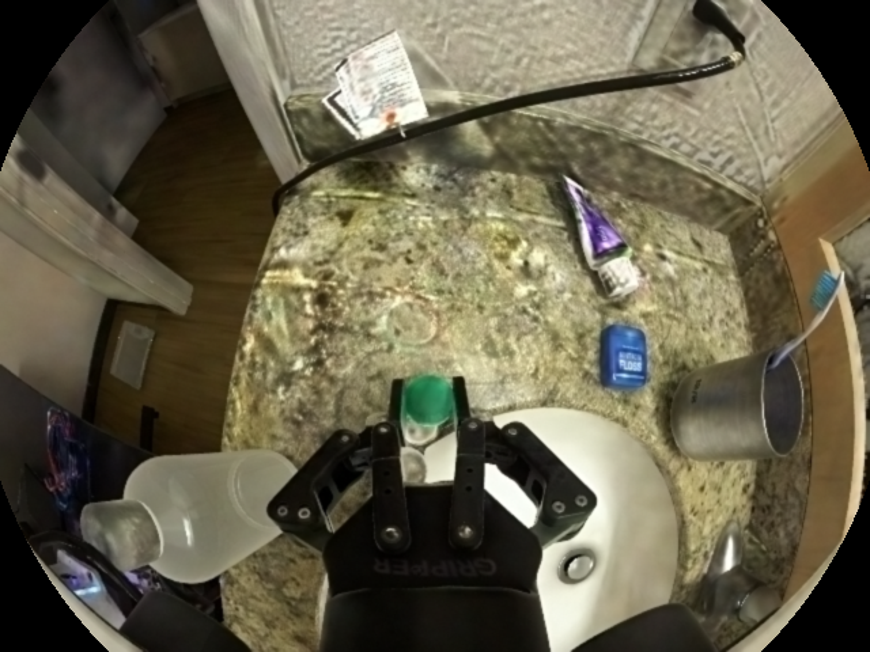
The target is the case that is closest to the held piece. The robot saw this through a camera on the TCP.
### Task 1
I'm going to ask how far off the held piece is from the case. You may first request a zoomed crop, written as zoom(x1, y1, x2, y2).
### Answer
zoom(370, 340, 510, 480)
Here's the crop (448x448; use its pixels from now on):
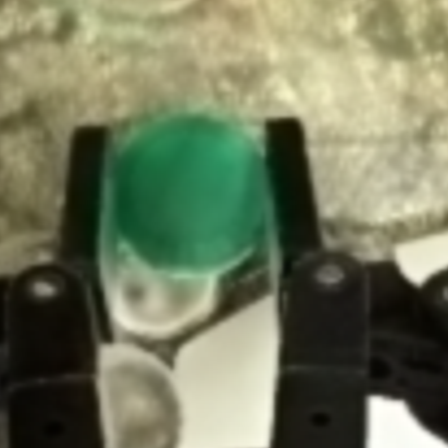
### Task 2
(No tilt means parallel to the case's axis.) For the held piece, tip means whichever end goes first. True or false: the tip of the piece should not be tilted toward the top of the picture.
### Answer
False
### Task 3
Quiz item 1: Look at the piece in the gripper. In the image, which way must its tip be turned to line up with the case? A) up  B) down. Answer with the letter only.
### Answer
A
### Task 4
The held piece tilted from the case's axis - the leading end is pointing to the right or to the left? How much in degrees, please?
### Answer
right, 1 deg
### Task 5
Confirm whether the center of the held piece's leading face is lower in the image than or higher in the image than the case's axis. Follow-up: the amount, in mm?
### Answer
higher, 15 mm
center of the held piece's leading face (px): (189, 199)
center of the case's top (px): (159, 275)
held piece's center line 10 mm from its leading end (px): (189, 188)
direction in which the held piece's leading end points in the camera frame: [-0.01, 0.43, 0.90]
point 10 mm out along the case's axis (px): (158, 276)
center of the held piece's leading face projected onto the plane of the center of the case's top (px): (189, 205)
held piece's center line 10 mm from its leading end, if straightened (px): (190, 196)
